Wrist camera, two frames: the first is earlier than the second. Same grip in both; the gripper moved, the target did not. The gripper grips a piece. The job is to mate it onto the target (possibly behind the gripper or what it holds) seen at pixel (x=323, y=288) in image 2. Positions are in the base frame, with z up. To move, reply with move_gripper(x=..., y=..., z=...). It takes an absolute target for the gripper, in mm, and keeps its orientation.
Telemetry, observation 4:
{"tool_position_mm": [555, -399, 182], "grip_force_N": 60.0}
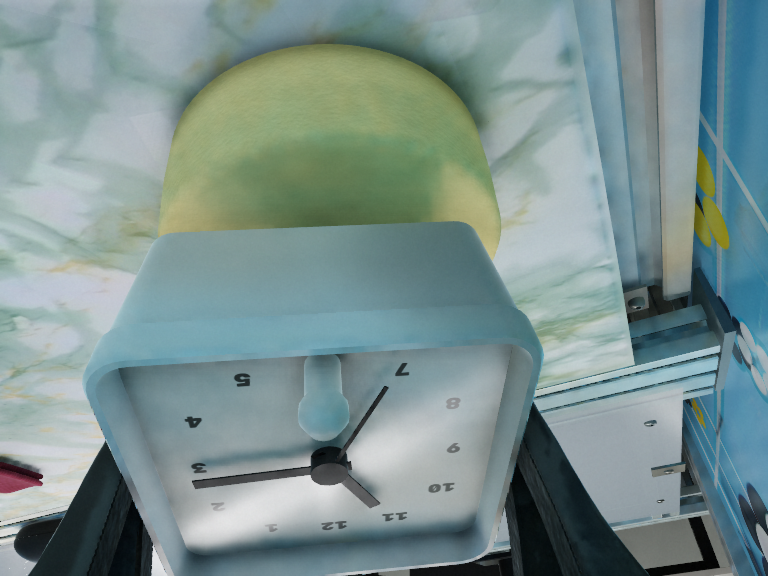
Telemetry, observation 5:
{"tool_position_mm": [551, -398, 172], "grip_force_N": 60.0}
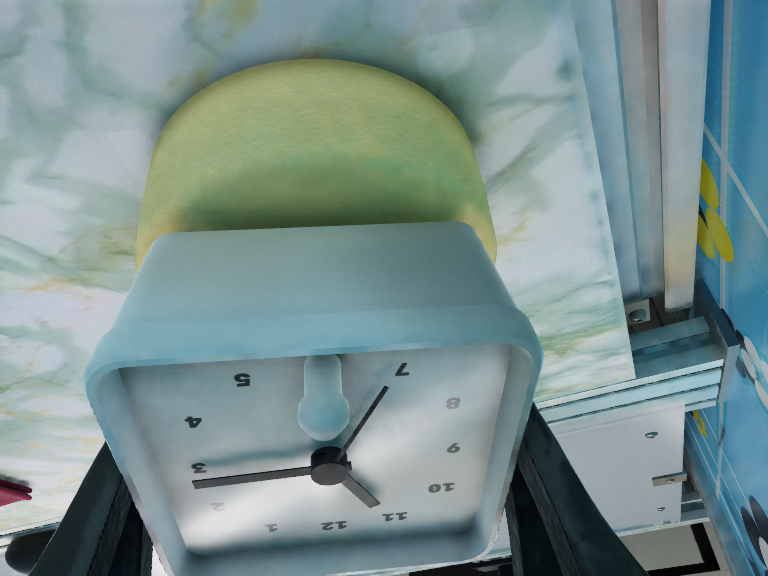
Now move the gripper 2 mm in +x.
move_gripper(x=553, y=-398, z=172)

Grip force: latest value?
60.0 N

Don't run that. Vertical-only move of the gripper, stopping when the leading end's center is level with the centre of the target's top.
move_gripper(x=551, y=-398, z=153)
